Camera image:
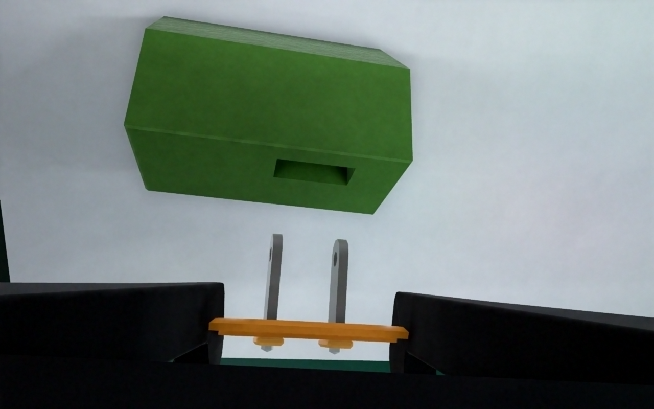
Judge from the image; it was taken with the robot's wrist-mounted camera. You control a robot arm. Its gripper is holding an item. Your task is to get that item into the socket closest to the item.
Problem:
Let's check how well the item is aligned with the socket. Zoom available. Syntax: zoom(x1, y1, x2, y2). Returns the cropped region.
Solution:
zoom(110, 10, 470, 370)
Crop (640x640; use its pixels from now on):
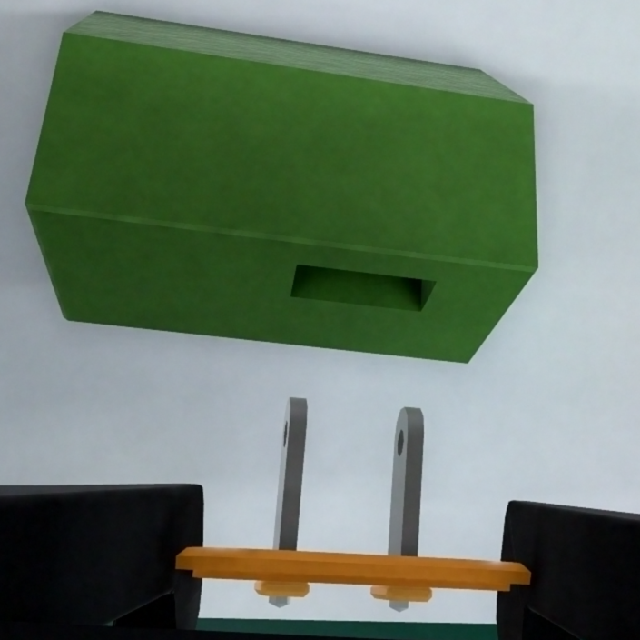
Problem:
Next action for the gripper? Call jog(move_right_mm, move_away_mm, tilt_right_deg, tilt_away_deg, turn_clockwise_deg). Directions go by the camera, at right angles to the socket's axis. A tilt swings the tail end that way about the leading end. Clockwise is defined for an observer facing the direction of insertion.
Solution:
jog(0.2, 10.3, 0, -8, -2)
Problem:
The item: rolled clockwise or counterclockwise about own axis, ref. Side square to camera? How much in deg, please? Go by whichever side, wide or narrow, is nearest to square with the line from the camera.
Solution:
10° clockwise
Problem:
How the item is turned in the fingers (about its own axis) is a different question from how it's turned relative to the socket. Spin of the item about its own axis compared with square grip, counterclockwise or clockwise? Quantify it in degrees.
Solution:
10° clockwise
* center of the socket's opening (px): x=362, y=289
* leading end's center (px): x=354, y=403
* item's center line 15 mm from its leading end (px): x=347, y=548
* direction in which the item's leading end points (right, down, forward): [0.04, -0.97, 0.25]
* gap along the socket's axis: 19 mm
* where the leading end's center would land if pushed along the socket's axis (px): x=362, y=248
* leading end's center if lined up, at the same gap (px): x=354, y=433
